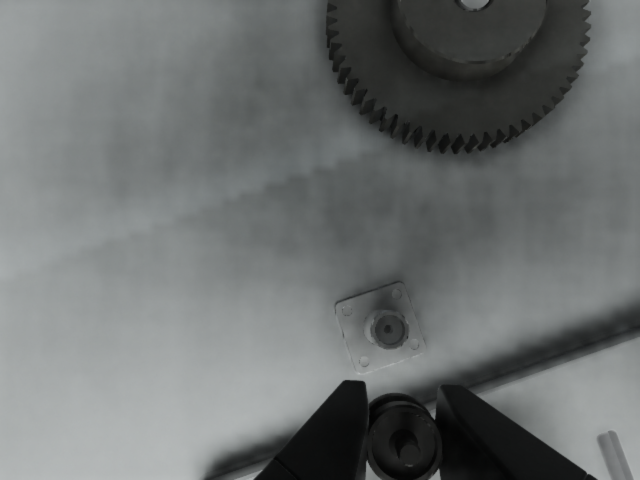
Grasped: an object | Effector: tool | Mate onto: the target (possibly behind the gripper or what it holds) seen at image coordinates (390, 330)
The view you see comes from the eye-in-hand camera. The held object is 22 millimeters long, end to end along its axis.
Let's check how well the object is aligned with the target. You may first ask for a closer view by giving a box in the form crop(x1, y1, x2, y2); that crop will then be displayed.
crop(270, 180, 570, 480)
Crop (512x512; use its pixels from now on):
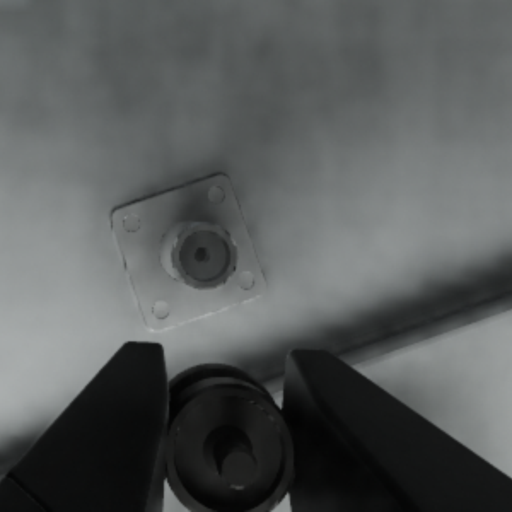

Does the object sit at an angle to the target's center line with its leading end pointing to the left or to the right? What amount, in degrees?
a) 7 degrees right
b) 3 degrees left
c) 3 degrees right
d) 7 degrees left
c

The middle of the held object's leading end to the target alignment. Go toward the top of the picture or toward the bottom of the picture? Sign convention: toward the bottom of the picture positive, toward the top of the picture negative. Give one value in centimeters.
-1.9

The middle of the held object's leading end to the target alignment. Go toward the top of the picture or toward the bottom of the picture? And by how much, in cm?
1.9 cm up

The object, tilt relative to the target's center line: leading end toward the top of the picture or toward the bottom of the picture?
Down
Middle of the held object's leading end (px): (214, 429)
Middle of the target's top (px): (205, 256)
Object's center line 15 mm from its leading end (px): (229, 454)
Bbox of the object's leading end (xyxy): [149, 362, 279, 496]
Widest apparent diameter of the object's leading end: 135 px
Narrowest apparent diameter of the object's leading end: 128 px
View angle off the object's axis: 11 degrees
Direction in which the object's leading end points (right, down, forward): [0.03, 0.16, 0.99]

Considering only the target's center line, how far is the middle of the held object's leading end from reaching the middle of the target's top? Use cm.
Unclear from nearly end-on: roughly 0.4 to 1.7 cm. A side view would help.
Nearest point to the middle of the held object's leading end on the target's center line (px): (213, 258)
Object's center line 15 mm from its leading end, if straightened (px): (238, 460)
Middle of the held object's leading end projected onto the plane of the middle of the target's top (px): (205, 417)
